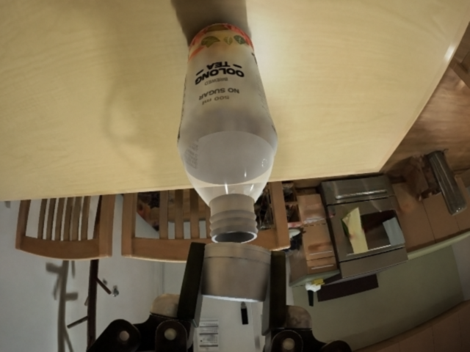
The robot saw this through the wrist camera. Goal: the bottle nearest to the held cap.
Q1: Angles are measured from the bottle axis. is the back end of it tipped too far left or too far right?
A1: left
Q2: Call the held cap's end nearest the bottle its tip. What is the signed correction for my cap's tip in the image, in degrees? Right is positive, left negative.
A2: -10°
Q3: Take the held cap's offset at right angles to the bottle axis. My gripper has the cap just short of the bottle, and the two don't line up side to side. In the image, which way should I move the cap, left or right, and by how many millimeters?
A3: Left, 1.2 mm
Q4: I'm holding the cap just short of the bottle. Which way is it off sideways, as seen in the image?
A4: Right.
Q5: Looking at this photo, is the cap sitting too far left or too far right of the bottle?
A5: It's sitting too far right.
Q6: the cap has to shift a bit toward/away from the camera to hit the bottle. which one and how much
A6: away, 14.2 mm
